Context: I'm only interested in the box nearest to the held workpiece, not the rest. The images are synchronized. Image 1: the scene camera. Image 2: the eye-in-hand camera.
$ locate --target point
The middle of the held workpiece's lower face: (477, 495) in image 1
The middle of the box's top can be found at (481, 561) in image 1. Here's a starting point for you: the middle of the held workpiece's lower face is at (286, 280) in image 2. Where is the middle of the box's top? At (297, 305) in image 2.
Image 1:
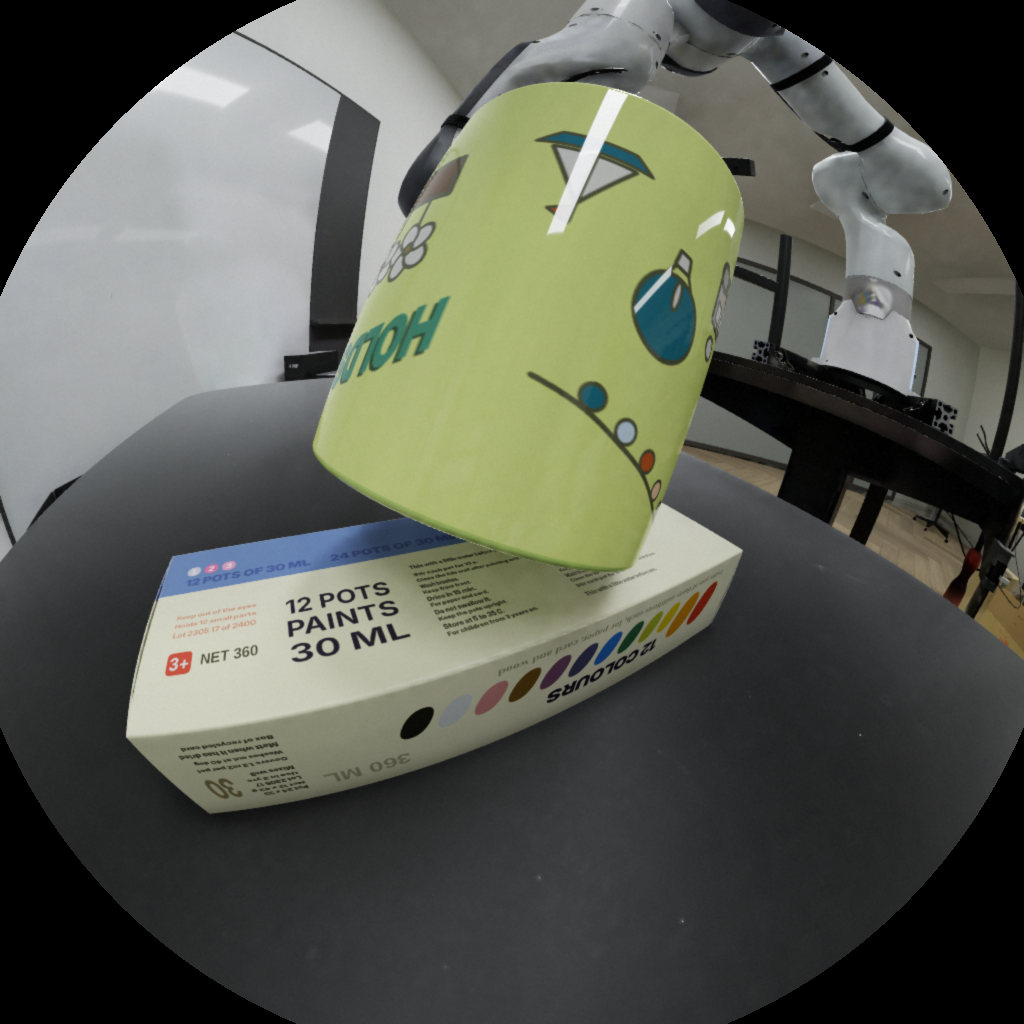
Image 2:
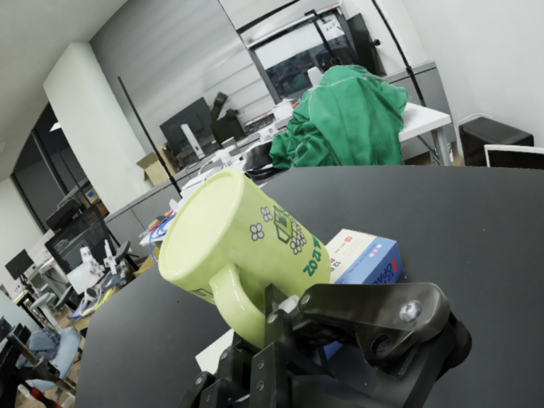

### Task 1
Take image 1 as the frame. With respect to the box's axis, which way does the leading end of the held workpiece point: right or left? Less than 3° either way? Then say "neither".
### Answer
Left
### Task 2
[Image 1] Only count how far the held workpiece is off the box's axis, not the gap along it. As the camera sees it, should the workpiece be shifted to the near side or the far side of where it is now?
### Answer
the far side
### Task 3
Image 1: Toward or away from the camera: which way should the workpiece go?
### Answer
Away from the camera
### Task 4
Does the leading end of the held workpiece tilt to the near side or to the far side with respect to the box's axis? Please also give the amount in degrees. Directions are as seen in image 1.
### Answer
Near side, 14°
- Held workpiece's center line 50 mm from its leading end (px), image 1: (546, 316)
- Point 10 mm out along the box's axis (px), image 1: (483, 533)
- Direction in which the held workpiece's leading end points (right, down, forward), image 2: [0.64, 0.56, 0.52]
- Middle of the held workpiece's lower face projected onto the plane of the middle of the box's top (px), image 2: (298, 299)
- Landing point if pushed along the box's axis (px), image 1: (472, 574)
